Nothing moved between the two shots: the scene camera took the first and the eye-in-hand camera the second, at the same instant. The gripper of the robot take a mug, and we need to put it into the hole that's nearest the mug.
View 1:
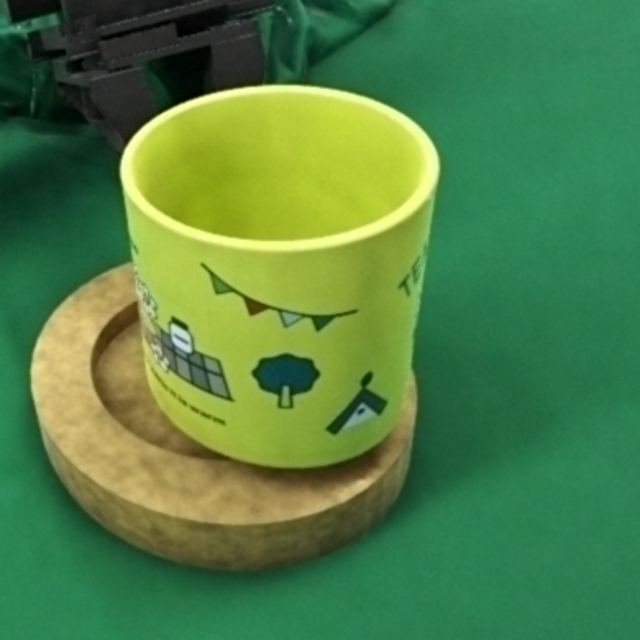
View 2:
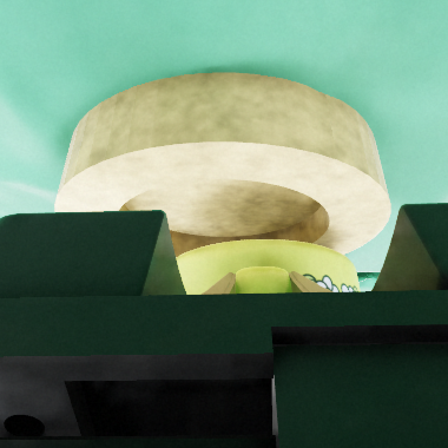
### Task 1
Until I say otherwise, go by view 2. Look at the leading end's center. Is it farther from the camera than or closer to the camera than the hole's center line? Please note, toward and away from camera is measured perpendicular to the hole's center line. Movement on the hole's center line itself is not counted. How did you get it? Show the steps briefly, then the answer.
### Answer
View 2: leading end at (258, 271), hole at (222, 227)
View 1: leading end at (268, 373), hole at (207, 363)
Let g be the gap along the axis, d the offset away from view 2's camera, and s the offset to the right in view 2
s ≈ 15.2 mm
In view 2 it looks 18.4 mm out along the axis: 0.93 g + 0.35 d - 0.01 s = 18.4
In view 1 it looks -3.3 mm out along the axis: 0.67 g - 0.71 d + 0.21 s = -3.3
Solving: g = 12.2 mm, d = 20.6 mm
Answer: farther

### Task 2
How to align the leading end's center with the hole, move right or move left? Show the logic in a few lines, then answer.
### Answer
Leading end at (258, 271), hole at (222, 227)
Gap along the axis ≈ 12.1 mm
Pushed straight in, it lands at (257, 244)
Its miss has a component of 34.2 px right
Scale that way ≈ 2.26 px/mm
Offset = 34.2 / 2.26 = 15.1 mm
Answer: left

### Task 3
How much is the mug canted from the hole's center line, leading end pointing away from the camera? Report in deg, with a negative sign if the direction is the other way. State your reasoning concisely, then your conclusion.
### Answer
If it were straight, the mug would be seen about 74° from end-on
It's seen about 74° from end-on
Its back end leans 74 - 74 = 0°
Answer: 0

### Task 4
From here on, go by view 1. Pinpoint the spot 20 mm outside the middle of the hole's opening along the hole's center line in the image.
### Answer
(204, 327)

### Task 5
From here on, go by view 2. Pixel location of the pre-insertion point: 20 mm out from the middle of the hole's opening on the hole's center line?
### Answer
(222, 277)

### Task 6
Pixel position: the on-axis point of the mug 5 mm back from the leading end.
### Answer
(259, 283)

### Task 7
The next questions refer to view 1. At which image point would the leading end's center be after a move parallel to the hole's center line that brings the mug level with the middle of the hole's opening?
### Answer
(268, 396)
